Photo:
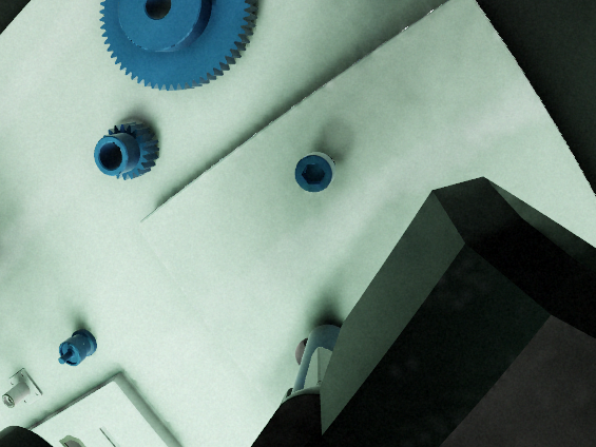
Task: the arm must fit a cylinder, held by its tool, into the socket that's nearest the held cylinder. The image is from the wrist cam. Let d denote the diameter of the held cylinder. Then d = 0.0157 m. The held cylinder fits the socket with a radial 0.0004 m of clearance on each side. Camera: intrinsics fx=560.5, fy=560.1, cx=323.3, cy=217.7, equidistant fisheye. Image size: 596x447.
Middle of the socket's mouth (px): [316, 356]
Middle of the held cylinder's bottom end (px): [329, 342]
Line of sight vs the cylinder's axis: 30°
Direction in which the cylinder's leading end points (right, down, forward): [0.12, -0.29, 0.95]
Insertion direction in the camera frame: [0.17, -0.24, 0.95]
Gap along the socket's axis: 3.1 mm
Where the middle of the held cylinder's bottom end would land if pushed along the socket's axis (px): [330, 338]

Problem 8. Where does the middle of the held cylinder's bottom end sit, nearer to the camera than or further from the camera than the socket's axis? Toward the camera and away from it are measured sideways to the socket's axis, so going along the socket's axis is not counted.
Nearer

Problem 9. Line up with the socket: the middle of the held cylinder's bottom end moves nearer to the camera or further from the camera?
Further

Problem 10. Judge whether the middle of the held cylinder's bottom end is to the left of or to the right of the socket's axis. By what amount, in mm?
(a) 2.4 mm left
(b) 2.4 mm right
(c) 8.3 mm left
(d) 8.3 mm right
b

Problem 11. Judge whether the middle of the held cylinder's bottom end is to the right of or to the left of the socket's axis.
Right
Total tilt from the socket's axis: 4°
